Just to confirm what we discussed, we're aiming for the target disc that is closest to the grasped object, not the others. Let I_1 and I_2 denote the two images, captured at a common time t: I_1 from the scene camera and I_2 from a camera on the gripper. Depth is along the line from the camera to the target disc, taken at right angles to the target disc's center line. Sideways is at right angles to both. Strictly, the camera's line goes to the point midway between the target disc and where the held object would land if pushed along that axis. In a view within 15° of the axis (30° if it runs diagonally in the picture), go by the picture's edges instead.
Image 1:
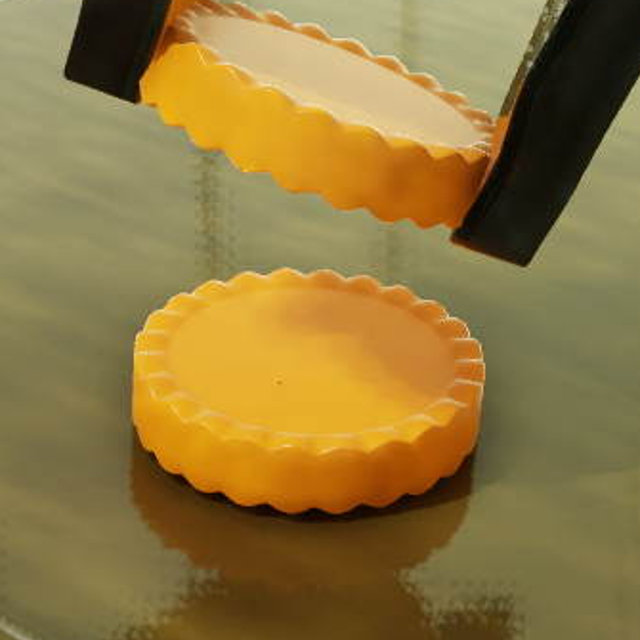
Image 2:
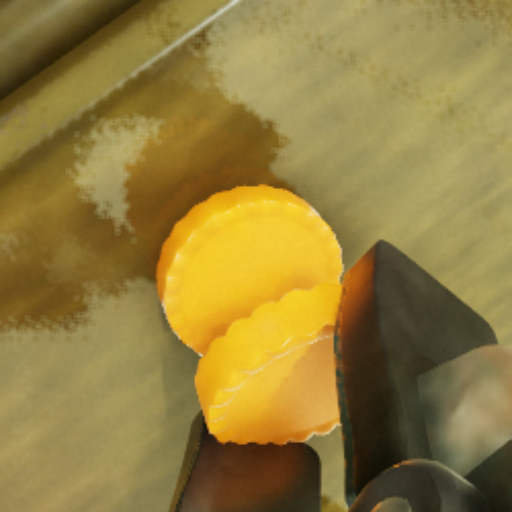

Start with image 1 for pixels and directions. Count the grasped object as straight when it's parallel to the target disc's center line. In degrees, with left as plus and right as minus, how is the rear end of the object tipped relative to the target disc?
-18°

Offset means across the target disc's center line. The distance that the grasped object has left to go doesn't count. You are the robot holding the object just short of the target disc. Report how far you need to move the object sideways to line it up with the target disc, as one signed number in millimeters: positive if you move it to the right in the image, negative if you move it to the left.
+1.4 mm

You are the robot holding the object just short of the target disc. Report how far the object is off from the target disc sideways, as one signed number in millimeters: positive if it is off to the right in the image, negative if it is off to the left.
-1.4 mm

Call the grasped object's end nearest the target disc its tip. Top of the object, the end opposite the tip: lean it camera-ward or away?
Camera-ward

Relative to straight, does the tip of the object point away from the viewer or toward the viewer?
toward

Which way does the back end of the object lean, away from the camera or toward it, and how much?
Away from the camera, 9 degrees.

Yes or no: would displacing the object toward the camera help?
No
